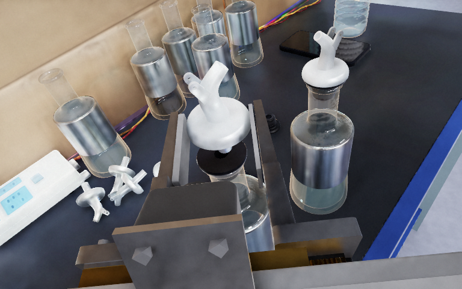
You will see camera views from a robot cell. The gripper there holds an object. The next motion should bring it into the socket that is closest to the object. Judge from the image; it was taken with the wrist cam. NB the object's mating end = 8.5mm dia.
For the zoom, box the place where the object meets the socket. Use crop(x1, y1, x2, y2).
crop(190, 90, 290, 190)
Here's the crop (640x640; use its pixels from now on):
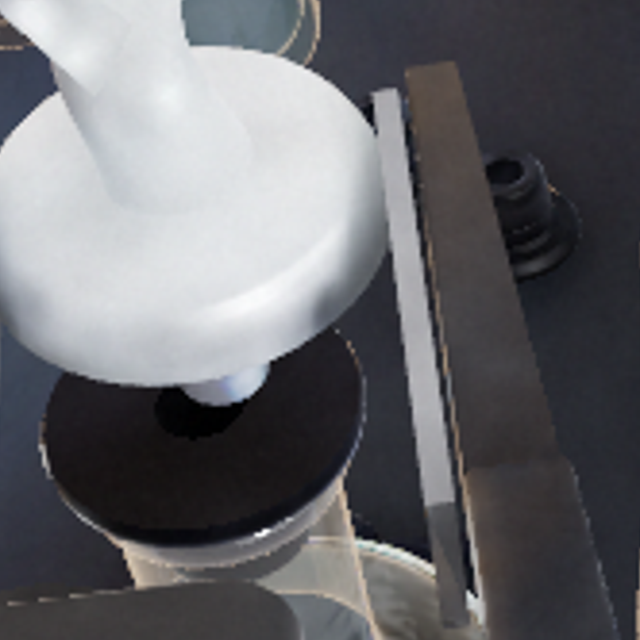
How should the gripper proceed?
Swing the object's top 4 degrees to the far side, pivoting on its bottom. Move the object 3.0 mm left and 9.8 mm to the far side. Then slide it straight in.
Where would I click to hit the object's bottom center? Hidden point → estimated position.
[223, 372]
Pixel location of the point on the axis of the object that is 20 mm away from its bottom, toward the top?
[184, 220]
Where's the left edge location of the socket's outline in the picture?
[154, 417]
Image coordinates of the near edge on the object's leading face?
[233, 406]
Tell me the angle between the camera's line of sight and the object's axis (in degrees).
42
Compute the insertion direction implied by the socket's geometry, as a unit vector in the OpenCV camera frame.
[0.17, 0.70, 0.70]
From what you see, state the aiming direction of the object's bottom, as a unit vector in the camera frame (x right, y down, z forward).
[0.15, 0.65, 0.74]
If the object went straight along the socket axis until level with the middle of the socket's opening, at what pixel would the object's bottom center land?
[249, 465]
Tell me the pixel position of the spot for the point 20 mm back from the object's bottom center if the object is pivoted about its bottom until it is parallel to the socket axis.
[179, 210]
